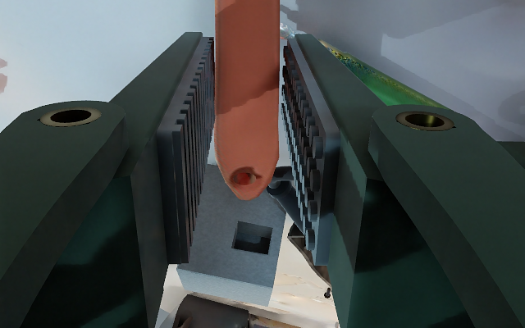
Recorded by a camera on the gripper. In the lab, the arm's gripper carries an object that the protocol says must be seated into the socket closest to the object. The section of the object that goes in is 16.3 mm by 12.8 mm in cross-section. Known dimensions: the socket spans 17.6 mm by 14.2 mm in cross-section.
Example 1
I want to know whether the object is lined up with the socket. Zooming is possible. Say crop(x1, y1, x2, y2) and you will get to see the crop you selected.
crop(130, 80, 360, 310)
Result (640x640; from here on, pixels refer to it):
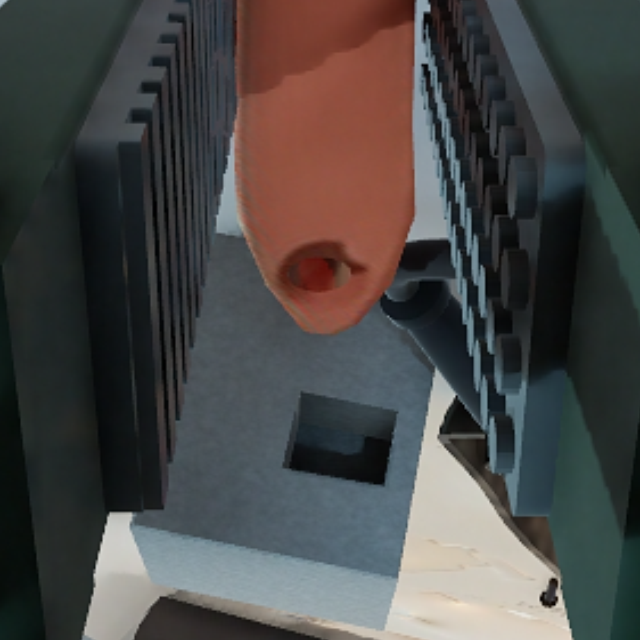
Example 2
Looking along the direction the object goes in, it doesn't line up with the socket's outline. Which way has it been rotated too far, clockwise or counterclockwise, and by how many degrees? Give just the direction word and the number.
counterclockwise 12
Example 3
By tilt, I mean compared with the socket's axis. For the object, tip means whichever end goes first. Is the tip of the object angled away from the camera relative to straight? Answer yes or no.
no
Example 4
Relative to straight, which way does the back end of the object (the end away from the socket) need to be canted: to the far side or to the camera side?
Camera side
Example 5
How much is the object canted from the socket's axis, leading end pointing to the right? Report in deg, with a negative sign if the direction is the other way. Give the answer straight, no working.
-1
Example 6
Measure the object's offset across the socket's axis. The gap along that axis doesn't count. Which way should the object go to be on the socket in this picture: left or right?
right
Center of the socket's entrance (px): (340, 438)
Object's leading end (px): (324, 294)
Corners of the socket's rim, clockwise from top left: (299, 391), (398, 410), (383, 488), (281, 467)
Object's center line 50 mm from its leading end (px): (342, 38)
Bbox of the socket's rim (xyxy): [281, 391, 398, 488]
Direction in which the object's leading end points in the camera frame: [-0.07, 0.56, 0.83]
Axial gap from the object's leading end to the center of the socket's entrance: 55.2 mm
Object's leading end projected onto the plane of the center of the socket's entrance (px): (317, 437)
